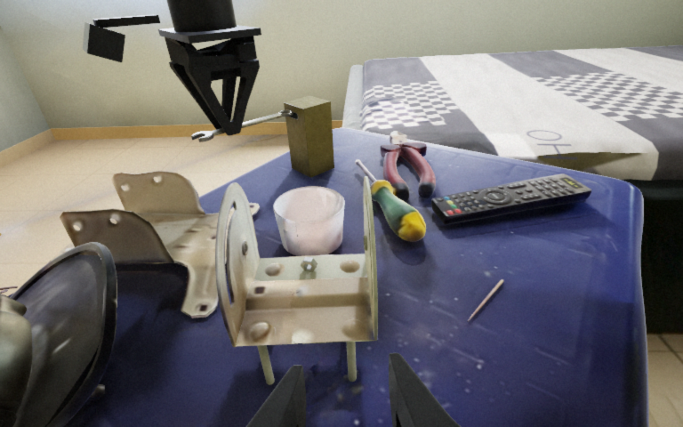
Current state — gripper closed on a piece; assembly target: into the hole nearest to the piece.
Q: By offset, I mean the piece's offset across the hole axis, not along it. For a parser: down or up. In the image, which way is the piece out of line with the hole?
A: up

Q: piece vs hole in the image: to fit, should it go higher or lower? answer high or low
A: low

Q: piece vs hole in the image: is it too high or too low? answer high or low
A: high
